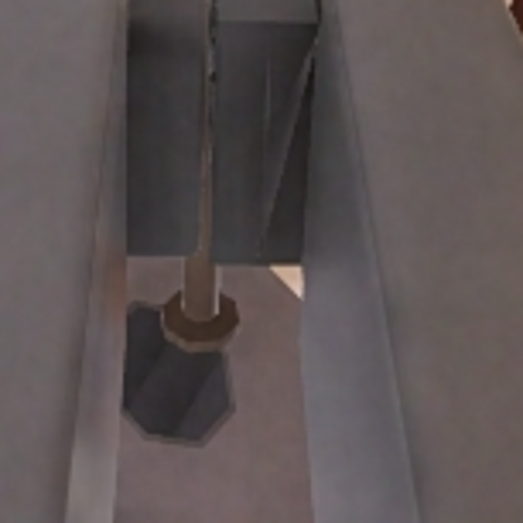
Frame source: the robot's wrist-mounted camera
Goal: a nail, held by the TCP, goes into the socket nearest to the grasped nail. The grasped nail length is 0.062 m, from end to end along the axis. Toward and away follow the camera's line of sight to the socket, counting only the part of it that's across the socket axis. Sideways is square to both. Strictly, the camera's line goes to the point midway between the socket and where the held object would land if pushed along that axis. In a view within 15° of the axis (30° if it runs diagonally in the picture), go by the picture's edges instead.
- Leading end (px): (200, 323)
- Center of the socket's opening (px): (166, 370)
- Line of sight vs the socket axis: 42°
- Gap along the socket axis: 6.1 mm
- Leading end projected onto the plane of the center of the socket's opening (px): (171, 371)
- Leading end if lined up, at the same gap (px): (195, 322)
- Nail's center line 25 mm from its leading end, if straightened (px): (333, 103)
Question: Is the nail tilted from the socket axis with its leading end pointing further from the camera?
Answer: No
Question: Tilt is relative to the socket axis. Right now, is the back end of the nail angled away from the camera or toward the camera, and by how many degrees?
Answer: Away from the camera, 2 degrees
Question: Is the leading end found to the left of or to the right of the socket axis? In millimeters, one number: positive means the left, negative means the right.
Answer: -0.4
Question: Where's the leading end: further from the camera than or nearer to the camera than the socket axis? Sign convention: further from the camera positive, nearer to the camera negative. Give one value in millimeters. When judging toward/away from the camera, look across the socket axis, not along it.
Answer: 0.2
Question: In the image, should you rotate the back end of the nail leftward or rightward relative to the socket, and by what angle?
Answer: Rightward, 25°
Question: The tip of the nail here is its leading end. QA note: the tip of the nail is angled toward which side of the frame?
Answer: Right
